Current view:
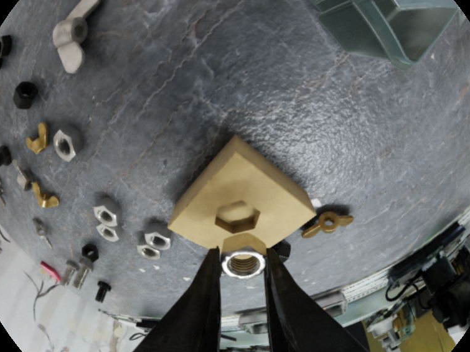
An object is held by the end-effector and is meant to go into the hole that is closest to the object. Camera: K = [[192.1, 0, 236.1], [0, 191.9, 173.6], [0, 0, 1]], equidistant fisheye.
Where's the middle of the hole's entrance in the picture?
(237, 218)
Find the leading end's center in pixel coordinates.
(242, 249)
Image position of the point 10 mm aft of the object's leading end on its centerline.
(243, 261)
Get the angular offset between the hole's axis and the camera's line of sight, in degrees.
46 degrees
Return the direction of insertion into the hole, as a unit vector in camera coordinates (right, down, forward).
[-0.01, -0.53, 0.85]
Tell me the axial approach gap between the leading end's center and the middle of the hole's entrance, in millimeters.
19.6 mm
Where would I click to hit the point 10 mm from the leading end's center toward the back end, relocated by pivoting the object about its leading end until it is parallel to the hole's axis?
(243, 264)
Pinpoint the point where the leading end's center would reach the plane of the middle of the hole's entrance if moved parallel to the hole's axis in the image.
(241, 224)
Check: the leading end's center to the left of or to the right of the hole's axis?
Right
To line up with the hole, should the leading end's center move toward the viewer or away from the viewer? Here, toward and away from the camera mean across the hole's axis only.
Toward
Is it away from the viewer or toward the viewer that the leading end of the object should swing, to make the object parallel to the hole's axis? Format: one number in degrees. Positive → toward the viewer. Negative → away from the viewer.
12
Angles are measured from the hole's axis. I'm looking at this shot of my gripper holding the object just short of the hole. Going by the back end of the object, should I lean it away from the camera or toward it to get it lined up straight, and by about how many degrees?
Away from the camera, 12°
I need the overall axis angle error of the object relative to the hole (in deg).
12 degrees
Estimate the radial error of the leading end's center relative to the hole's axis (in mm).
6.4 mm
